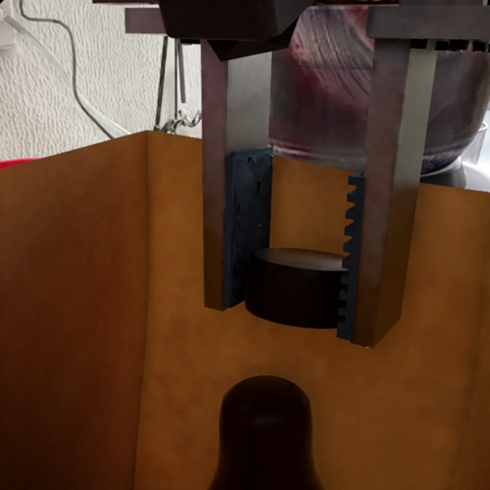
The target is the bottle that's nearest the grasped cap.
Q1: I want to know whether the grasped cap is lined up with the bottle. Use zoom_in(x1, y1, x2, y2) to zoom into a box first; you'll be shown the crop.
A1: zoom_in(180, 240, 420, 480)
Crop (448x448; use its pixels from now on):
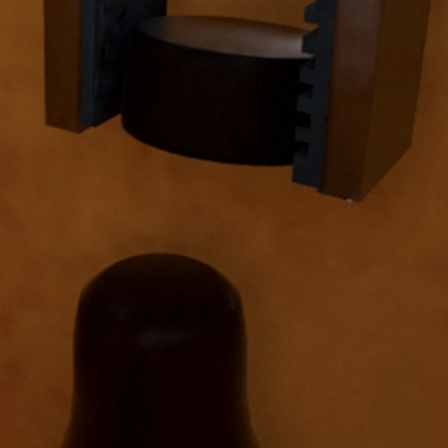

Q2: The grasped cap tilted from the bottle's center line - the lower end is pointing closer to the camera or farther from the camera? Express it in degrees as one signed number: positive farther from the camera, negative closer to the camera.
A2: -12

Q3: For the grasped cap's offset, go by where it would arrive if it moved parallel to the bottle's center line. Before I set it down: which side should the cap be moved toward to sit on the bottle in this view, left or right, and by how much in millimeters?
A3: Left, 10 millimeters

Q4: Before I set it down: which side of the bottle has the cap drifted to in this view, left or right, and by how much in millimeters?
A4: Right, 10 millimeters

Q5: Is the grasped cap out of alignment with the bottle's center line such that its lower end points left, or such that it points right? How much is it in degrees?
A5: 6 deg left

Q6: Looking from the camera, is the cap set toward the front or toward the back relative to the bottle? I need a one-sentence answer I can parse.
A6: It is set toward the back.

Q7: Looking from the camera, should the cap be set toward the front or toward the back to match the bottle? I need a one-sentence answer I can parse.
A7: It should be set toward the front.

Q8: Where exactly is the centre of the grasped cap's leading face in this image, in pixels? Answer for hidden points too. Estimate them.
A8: [227, 134]

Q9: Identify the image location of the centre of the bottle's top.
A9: [159, 285]

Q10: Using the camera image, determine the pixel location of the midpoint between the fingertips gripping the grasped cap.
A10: [226, 129]

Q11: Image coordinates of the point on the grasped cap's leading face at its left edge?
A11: [119, 123]

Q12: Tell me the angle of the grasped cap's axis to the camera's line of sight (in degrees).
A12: 75

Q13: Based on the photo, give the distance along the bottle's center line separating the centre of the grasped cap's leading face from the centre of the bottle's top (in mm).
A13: 25

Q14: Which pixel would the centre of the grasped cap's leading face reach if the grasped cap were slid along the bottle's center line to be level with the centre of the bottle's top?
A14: [225, 282]

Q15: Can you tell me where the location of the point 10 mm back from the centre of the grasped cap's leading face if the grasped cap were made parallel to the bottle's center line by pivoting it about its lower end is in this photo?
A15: [228, 72]
